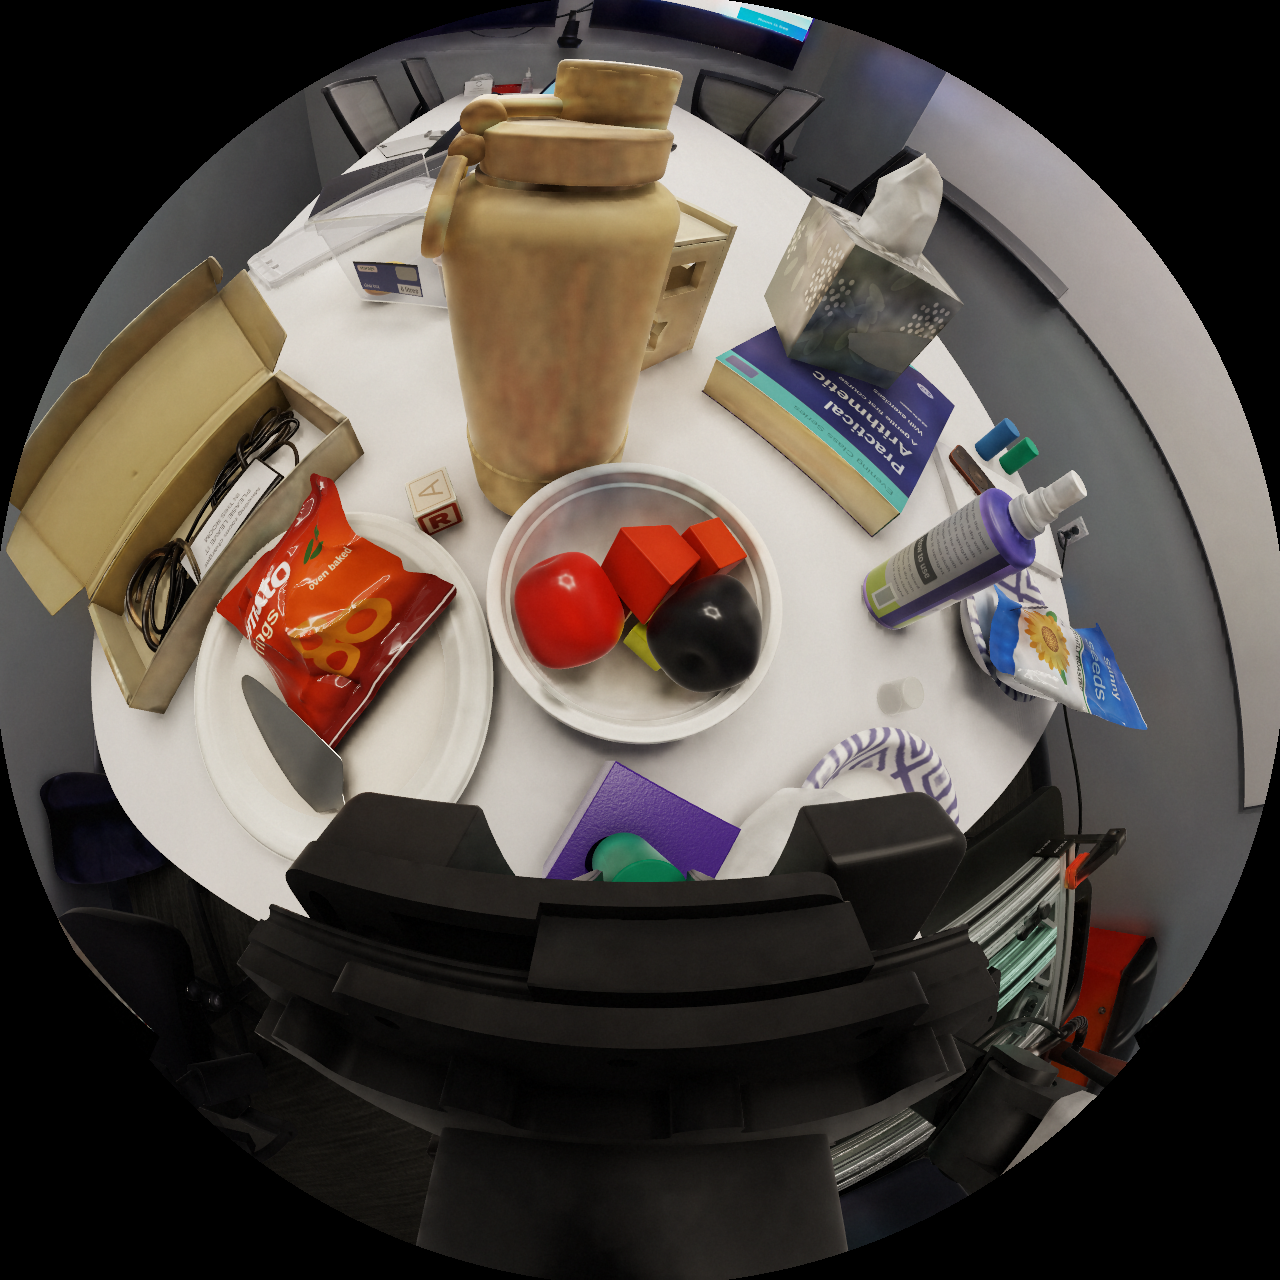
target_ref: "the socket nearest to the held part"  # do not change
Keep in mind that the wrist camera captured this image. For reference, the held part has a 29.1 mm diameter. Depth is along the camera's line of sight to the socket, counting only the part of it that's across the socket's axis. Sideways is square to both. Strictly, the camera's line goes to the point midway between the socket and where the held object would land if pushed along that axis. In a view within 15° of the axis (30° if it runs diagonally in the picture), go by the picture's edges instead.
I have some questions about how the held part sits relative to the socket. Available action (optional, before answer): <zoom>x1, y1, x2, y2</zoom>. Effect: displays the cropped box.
<zoom>570, 800, 720, 950</zoom>
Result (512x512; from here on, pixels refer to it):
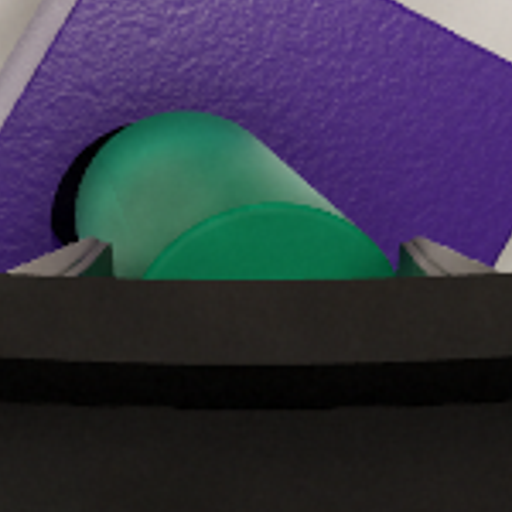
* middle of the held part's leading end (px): (181, 211)
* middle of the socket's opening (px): (159, 222)
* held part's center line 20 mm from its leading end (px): (205, 247)
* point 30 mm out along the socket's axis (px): (190, 278)
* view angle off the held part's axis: 16°
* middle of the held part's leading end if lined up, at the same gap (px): (160, 224)
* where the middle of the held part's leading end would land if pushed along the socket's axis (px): (179, 209)
